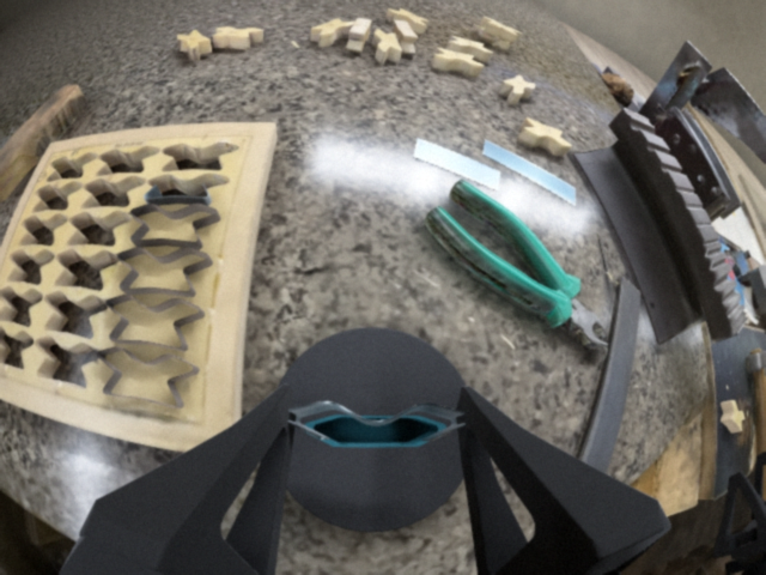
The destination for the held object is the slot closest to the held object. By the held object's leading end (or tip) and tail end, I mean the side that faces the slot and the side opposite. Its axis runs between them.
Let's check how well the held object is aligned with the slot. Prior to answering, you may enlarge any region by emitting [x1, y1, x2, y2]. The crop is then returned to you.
[220, 300, 490, 570]
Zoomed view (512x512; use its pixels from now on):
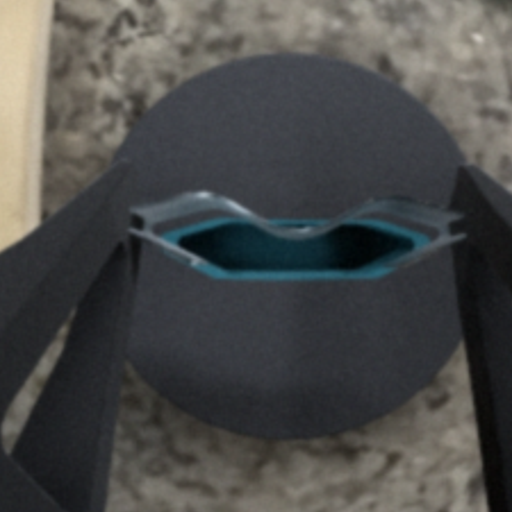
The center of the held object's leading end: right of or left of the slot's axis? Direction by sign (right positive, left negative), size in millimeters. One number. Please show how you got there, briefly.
Leading end at (295, 238), slot at (299, 249)
Gap along the axis ≈ 32.9 mm
Pushed straight in, it lands at (273, 232)
Its miss has a component of 25.8 px left
Scale that way ≈ 3.89 px/mm
Offset = 25.8 / 3.89 = 6.6 mm
Answer: -6.6
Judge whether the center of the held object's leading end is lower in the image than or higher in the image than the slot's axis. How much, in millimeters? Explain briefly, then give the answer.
Leading end at (295, 238), slot at (299, 249)
Gap along the axis ≈ 32.9 mm
Pushed straight in, it lands at (273, 232)
Its miss has a component of 17.2 px up in the image
Scale that way ≈ 3.8 px/mm
Offset = 17.2 / 3.8 = 4.5 mm
Answer: higher, 4.5 mm
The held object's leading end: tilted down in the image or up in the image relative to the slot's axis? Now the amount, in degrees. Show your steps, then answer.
Leading end at (295, 238)
20 mm back along its center line: (297, 232)
If it were straight, that would be at (315, 242)
The difference has a component of 10.4 px up in the image
At about 5.61 px/mm, that's 10.4 / 5.61 = 1.9 mm
Its tail end leans asin(1.9 / 20) = 5° that way, so its leading end points down in the image
Answer: down, 5°
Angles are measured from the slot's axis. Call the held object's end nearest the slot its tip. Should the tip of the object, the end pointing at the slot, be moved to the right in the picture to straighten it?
No
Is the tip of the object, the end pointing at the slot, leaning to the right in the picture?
Yes
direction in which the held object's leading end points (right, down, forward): [-0.03, 0.45, 0.89]
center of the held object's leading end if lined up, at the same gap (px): (327, 259)
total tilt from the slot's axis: 11°
